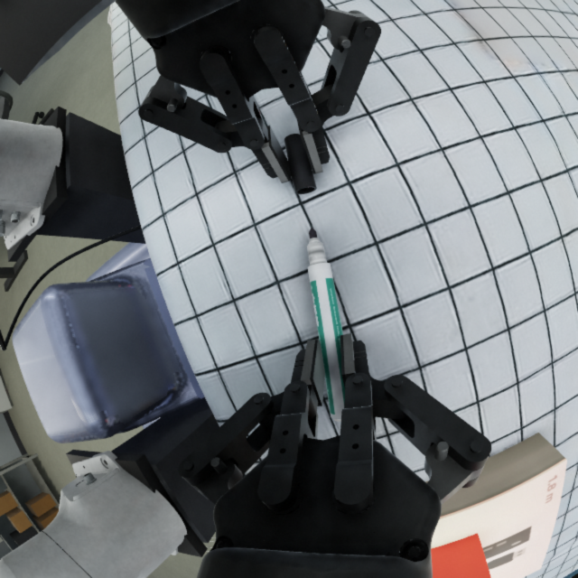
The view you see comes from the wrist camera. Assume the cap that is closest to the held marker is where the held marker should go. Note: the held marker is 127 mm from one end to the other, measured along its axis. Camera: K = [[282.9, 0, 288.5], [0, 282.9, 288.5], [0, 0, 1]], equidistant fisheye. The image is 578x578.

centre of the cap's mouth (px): [305, 190]
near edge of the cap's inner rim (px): [305, 187]
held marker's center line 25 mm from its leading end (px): [318, 264]
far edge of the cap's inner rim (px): [306, 193]
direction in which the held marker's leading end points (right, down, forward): [-0.16, -0.98, 0.13]
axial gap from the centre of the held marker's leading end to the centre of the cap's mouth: 28.0 mm
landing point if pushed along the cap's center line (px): [302, 188]
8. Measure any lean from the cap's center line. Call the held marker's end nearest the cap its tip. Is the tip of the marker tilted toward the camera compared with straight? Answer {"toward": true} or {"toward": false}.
{"toward": false}
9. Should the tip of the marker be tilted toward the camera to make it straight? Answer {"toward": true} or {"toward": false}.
{"toward": true}
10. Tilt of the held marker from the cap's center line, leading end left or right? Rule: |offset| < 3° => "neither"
neither
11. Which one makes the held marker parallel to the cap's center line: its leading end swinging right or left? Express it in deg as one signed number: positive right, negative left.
-1
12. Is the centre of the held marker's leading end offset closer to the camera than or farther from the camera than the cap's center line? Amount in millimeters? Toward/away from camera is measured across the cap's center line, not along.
Hard to tell from this view: probably between 13.0 mm closer and 2.0 mm closer. A closer look or another angle would help.
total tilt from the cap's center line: 9°
